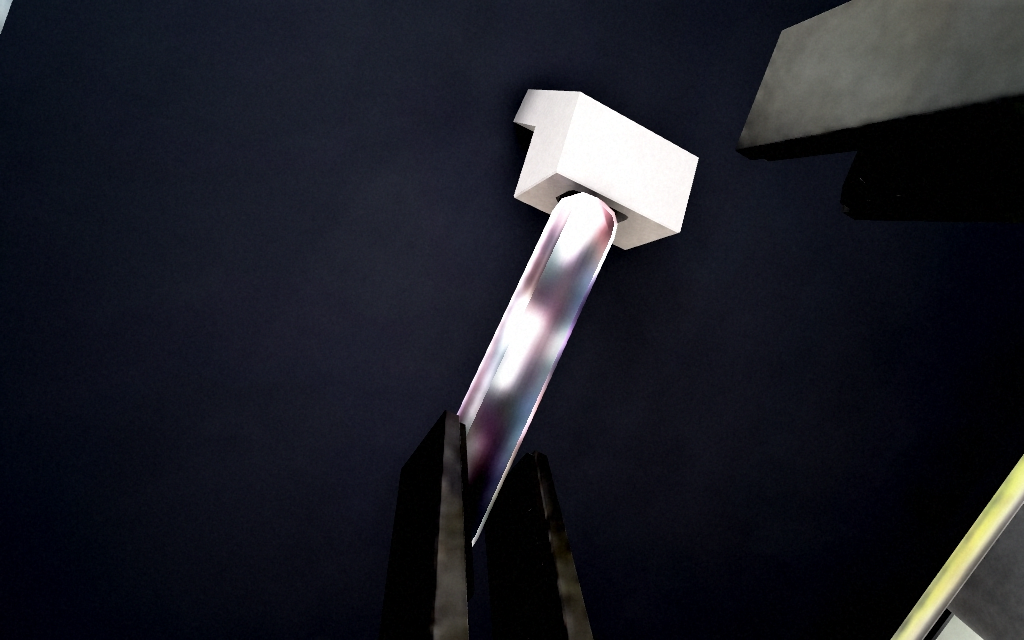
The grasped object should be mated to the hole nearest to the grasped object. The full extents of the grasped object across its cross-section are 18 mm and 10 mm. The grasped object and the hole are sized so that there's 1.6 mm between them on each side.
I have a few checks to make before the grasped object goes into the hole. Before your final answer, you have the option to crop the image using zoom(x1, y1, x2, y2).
zoom(430, 80, 790, 440)
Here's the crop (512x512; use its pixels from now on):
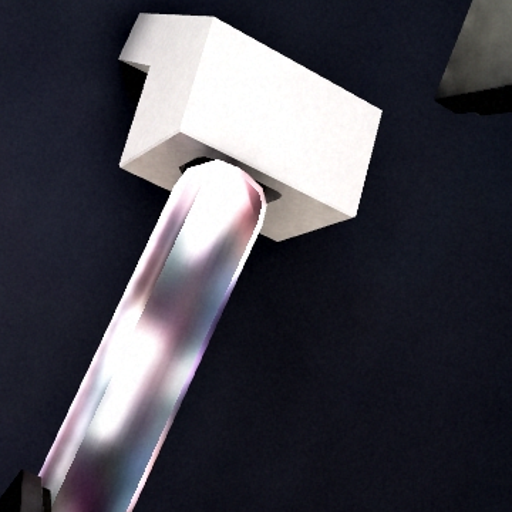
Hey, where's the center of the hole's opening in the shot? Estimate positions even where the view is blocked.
(229, 182)
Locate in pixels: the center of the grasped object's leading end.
(234, 171)
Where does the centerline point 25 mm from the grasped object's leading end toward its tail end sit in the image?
(182, 283)
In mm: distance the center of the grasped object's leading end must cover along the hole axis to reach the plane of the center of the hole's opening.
3.1 mm
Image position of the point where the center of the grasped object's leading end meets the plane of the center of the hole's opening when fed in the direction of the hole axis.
(238, 157)
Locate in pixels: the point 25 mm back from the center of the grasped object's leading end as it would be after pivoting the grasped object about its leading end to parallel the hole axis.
(201, 287)
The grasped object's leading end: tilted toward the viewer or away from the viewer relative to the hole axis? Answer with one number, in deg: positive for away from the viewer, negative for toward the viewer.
-4.0
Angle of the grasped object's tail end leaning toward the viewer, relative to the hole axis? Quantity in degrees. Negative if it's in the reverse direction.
-4.0
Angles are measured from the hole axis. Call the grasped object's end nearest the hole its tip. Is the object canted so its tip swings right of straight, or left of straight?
Right
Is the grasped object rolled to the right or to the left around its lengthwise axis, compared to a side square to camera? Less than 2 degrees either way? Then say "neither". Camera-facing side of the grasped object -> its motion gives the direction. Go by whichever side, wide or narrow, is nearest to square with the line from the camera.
Right
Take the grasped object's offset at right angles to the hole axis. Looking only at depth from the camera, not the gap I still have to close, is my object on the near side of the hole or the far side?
It's on the near side.
